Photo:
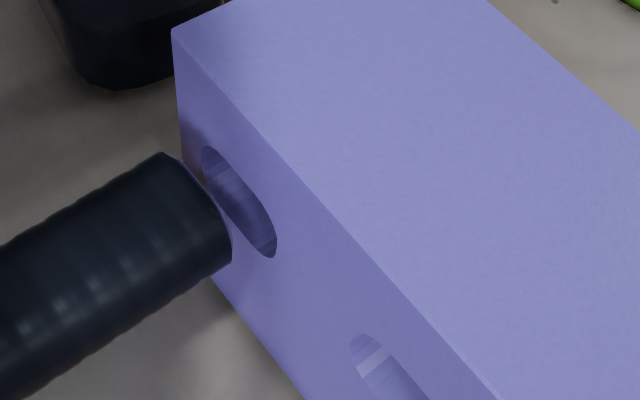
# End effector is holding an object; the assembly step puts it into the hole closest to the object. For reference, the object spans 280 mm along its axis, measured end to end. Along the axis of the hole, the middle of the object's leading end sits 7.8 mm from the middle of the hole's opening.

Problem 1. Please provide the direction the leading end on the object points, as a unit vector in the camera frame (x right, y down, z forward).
[0.76, -0.52, 0.38]
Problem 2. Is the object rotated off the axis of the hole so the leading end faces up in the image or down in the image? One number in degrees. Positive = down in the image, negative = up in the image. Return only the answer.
-1
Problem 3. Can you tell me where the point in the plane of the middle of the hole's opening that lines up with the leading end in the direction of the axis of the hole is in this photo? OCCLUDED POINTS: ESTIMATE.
(229, 185)
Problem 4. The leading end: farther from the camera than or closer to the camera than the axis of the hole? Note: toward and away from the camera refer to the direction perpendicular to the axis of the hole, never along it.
closer
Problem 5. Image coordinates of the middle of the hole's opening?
(237, 202)
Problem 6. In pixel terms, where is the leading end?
(201, 202)
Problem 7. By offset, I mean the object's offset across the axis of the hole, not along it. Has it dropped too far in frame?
No
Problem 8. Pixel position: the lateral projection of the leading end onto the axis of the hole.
(209, 219)
